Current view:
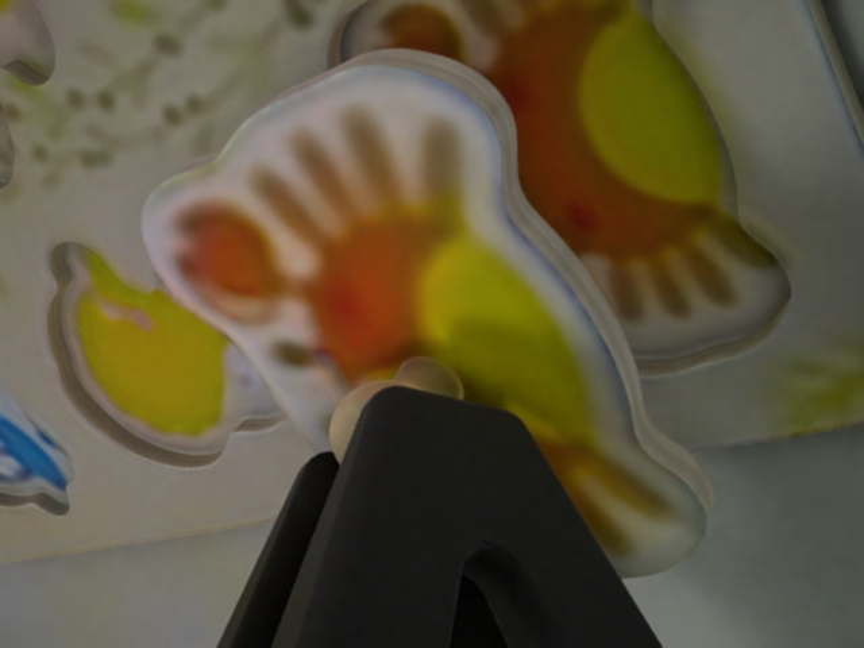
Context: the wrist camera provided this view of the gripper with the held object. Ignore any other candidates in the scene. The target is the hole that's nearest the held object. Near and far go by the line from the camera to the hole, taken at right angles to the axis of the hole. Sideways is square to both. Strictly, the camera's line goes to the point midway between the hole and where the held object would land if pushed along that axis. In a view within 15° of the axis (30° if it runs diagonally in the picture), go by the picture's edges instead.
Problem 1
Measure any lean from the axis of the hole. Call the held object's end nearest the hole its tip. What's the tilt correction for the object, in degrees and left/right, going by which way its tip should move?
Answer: 2° right

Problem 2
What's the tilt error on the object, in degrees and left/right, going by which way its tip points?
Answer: 2° left

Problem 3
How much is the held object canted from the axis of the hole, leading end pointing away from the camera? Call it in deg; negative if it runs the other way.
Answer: -1

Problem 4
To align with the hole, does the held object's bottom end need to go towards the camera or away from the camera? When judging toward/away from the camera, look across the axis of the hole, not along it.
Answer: towards
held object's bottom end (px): (426,357)
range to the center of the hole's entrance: 12.1 cm
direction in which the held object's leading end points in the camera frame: [0.39, -0.57, 0.73]
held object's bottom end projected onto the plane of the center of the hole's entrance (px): (533,210)
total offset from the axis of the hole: 4.5 mm
